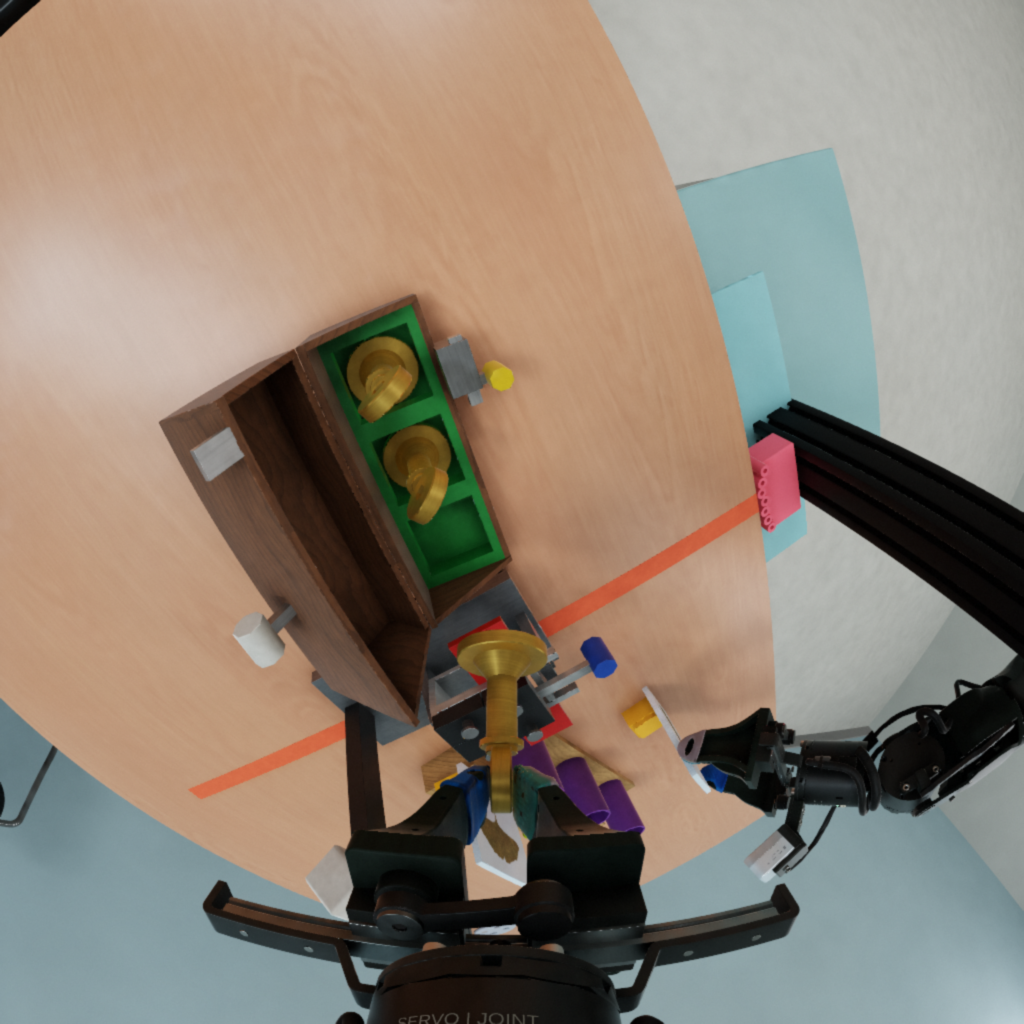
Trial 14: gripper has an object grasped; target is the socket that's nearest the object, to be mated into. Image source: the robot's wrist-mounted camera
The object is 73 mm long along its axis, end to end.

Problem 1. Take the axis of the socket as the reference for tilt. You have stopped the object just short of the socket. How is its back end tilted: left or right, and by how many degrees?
Left, 18°
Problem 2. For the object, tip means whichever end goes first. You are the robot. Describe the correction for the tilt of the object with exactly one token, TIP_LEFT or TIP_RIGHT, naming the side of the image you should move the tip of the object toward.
TIP_LEFT
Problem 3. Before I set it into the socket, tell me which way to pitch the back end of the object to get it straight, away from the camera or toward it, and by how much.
Toward the camera by 19°
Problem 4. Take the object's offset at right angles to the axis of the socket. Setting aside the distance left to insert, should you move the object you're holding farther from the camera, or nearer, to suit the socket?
Nearer
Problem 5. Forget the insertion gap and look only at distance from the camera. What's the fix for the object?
Move it toward the camera.
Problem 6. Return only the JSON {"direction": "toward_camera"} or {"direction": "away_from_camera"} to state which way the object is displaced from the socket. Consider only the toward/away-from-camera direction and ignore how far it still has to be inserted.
{"direction": "away_from_camera"}
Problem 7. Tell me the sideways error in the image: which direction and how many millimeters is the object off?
Right, 5.9 mm
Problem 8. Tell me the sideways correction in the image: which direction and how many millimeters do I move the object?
Left, 5.9 mm
